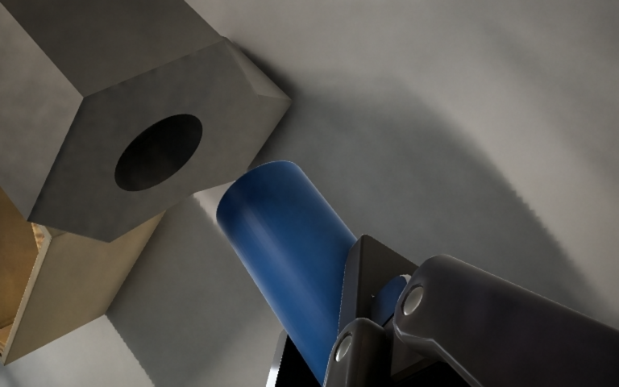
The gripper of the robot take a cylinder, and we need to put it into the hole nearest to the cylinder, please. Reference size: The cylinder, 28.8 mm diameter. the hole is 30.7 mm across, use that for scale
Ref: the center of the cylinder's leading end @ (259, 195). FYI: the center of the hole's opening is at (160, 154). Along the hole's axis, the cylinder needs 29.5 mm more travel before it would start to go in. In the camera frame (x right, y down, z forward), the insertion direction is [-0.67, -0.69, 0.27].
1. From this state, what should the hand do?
Swing the cylinder's back end 7° right and 12° away from the camera, pivoting on its leading end. Move the cylinder 13 mm left and 3 mm toward the camera. Then guide it straight in.
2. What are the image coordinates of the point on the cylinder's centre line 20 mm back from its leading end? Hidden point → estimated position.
(295, 246)
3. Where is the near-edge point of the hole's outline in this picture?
(139, 134)
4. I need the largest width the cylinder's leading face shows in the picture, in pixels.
99 px
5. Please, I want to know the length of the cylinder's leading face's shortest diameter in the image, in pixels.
52 px
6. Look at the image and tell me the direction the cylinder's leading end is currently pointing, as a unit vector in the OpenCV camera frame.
[-0.54, -0.69, 0.48]
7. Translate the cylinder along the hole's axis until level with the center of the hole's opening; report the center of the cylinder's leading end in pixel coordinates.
(196, 129)
